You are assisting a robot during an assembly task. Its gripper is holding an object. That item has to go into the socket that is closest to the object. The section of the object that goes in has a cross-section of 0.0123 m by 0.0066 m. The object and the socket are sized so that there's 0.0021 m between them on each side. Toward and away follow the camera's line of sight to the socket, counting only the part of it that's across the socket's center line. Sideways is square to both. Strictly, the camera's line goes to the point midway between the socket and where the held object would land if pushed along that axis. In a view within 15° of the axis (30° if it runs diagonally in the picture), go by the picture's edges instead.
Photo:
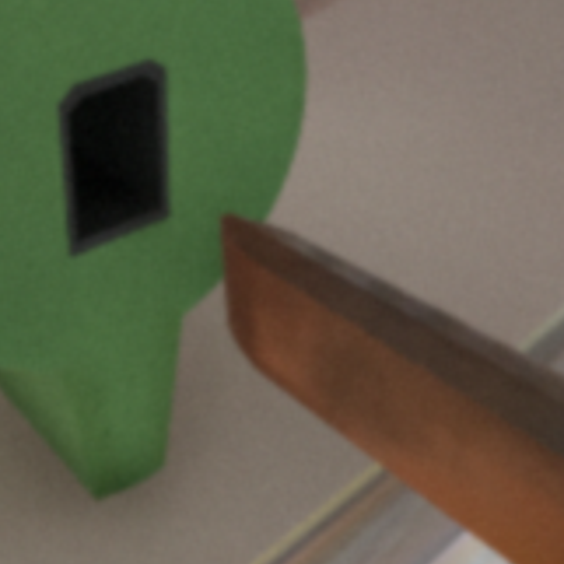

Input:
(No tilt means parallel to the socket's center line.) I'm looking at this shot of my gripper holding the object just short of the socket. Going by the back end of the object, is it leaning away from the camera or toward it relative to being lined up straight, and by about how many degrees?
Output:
Toward the camera, 4.9°

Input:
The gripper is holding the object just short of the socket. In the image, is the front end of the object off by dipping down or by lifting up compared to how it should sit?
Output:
down

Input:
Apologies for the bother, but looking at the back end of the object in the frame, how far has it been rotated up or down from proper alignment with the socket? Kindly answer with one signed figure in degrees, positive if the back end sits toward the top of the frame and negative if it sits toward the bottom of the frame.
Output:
+3.1°

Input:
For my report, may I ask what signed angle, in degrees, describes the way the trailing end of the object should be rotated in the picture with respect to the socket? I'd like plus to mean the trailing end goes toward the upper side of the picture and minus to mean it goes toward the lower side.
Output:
-3.1°

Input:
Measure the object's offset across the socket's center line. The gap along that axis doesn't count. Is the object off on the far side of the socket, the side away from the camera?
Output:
Yes

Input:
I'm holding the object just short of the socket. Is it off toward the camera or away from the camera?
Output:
It's off away from the camera.

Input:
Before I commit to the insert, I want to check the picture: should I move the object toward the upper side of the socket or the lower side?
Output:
Move it toward the upper side in the picture.
